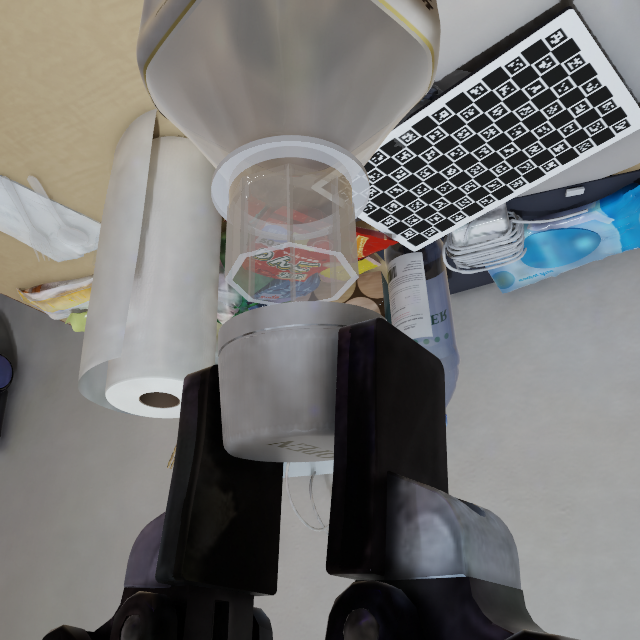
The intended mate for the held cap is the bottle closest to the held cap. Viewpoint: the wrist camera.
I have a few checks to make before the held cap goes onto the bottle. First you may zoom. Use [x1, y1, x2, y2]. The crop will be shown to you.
[140, 190, 450, 500]
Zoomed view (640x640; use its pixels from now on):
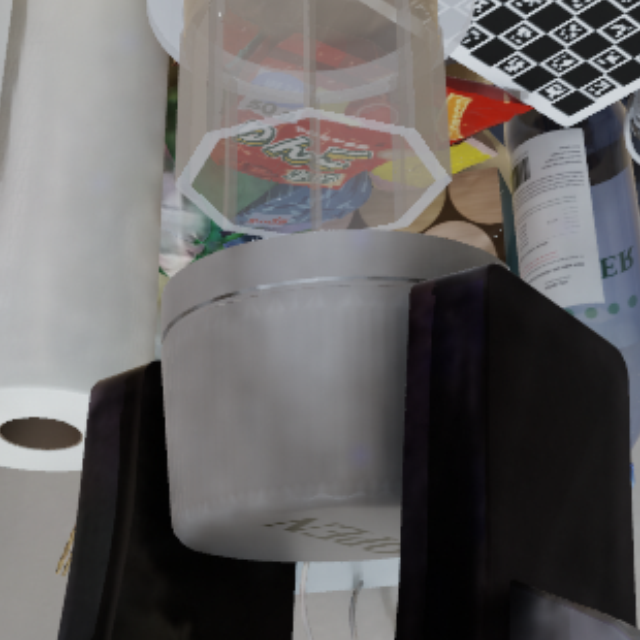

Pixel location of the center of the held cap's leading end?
(338, 295)

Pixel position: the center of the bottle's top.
(314, 182)

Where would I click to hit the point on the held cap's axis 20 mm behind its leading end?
(349, 523)

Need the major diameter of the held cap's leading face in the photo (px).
353 px

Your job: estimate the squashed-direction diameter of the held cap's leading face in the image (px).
116 px

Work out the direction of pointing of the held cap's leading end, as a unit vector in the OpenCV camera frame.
[-0.05, -0.94, 0.34]

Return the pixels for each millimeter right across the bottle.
10.7

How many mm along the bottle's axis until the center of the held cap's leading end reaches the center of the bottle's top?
13 mm

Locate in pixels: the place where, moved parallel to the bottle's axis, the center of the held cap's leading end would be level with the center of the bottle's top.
(336, 169)

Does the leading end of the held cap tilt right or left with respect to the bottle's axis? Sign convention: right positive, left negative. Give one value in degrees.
-1

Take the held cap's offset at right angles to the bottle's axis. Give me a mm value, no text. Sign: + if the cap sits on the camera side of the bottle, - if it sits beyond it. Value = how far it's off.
2

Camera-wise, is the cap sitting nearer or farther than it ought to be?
nearer

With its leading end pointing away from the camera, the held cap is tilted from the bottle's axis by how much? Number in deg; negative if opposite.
-6

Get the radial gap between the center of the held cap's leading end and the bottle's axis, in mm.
3 mm
